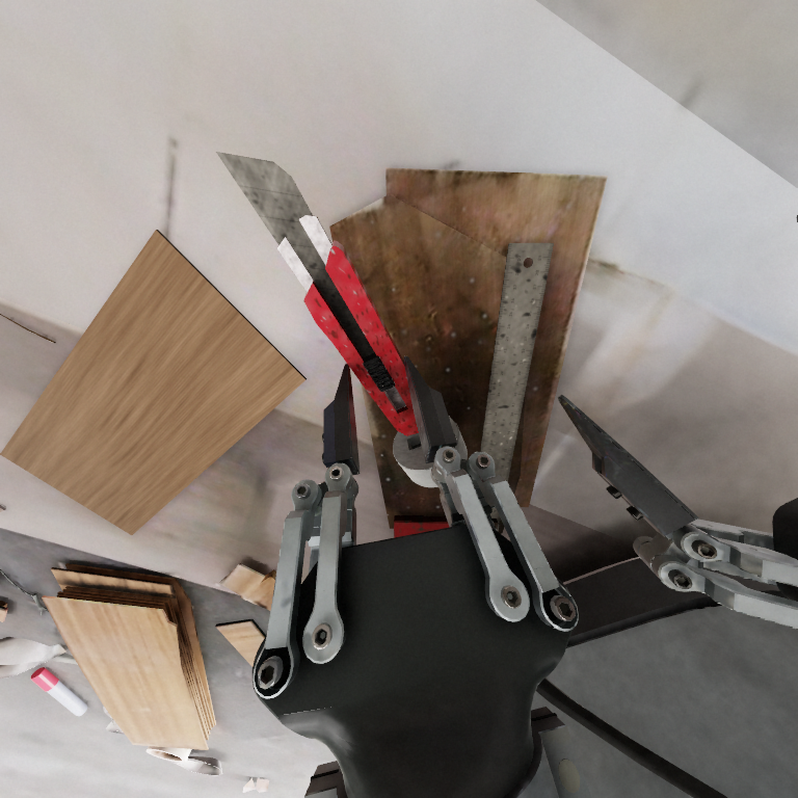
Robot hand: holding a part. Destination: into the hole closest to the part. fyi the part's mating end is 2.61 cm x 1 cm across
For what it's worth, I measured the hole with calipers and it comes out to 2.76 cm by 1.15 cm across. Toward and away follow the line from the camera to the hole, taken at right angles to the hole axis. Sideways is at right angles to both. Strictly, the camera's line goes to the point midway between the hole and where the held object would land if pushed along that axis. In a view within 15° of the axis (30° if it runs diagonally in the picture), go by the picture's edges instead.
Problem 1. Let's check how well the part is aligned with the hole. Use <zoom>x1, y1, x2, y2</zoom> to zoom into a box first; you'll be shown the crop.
<zoom>280, 300, 470, 490</zoom>
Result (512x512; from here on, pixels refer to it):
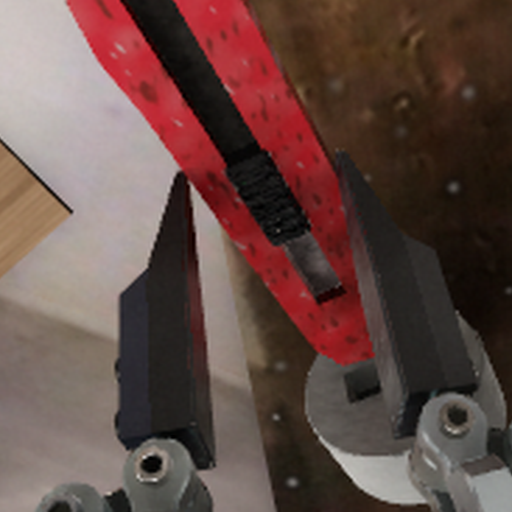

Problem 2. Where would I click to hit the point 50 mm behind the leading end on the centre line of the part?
[303, 222]

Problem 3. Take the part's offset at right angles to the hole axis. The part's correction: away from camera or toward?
Toward the camera.

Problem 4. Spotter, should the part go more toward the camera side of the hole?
Yes

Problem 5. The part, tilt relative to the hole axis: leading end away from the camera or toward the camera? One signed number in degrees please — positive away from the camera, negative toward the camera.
+3.3

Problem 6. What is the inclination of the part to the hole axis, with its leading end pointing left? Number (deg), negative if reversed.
+0.1

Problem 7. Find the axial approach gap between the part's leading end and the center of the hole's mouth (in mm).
11.7 mm

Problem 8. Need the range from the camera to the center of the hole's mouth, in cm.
20.2 cm

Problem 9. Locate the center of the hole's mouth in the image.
[389, 372]

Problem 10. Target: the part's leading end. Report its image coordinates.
[375, 343]

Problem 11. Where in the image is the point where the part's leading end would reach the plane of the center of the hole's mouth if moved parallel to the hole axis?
[389, 367]

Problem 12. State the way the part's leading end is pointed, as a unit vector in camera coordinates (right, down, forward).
[0.39, 0.64, 0.67]
